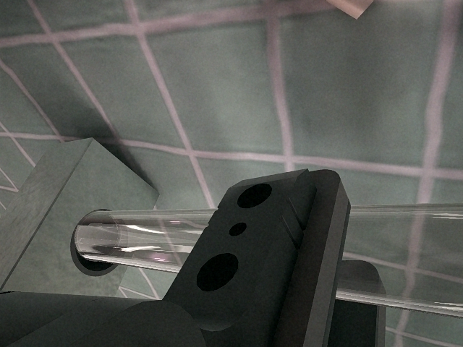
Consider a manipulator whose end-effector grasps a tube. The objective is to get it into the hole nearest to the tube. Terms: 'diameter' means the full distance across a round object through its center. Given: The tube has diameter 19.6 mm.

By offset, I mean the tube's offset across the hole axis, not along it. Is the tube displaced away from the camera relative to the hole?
No
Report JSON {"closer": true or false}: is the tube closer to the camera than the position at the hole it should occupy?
{"closer": true}
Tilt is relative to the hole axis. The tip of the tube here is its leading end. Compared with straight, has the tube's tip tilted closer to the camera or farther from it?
Farther from the camera.
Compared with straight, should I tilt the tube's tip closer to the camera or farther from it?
Closer to the camera.
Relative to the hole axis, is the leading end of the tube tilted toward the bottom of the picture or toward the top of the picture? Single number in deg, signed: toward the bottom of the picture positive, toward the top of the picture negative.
0
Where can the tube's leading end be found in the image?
[97, 235]
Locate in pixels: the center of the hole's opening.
[101, 242]
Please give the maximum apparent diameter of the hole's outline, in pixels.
58 px
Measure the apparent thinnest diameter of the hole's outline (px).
48 px
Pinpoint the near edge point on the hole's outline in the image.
[75, 240]
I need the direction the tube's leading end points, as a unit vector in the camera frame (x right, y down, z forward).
[-0.76, 0.08, 0.64]
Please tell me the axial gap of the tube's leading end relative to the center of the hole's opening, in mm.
3 mm
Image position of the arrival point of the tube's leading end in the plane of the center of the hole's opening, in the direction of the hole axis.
[93, 235]
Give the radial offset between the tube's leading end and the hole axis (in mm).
5 mm
